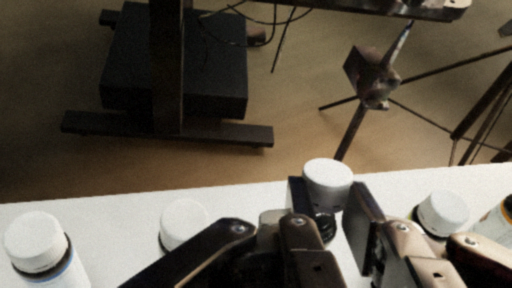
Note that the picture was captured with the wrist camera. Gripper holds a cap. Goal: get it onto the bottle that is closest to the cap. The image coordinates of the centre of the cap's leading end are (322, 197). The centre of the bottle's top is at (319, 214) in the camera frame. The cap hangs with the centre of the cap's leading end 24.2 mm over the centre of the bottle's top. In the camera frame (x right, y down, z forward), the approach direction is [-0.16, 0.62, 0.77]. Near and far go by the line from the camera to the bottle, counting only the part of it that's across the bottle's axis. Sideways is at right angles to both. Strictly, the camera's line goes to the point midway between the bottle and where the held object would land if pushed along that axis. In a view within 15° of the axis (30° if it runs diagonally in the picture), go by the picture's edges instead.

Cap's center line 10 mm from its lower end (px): (326, 178)
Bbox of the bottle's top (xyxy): [303, 200, 335, 230]
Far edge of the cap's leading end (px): (331, 185)
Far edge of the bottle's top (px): (325, 203)
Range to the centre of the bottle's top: 20.0 cm
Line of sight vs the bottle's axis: 34°
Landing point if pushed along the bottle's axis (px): (308, 224)
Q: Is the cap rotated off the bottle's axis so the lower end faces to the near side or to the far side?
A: Near side
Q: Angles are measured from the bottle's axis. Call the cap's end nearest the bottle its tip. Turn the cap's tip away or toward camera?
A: away
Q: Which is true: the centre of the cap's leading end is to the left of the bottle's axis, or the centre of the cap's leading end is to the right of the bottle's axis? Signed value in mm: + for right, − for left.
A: -2.4
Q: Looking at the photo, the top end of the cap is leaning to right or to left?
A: left
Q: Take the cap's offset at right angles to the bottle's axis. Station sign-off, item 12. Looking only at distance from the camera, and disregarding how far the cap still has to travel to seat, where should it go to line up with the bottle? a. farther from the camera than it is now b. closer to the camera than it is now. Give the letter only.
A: a
